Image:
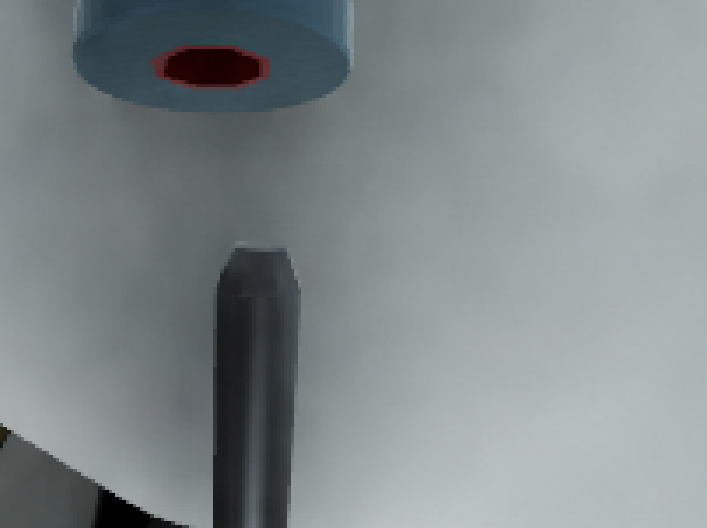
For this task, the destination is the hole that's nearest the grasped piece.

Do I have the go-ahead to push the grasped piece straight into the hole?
Not yet. Swing the grasped piece's rear end 24° toward the viewer, pivoting on its leading end. Shift the grasped piece 4.9 mm to the left and 6.0 mm toward the viewer. Then guide it straight in.
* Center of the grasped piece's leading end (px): (259, 245)
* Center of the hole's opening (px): (211, 68)
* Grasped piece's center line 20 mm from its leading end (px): (253, 434)
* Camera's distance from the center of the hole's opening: 8.2 cm
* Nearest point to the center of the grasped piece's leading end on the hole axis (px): (206, 230)
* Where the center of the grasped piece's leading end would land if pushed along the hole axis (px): (263, 93)
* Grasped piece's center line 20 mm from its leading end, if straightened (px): (254, 455)
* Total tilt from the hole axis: 24°
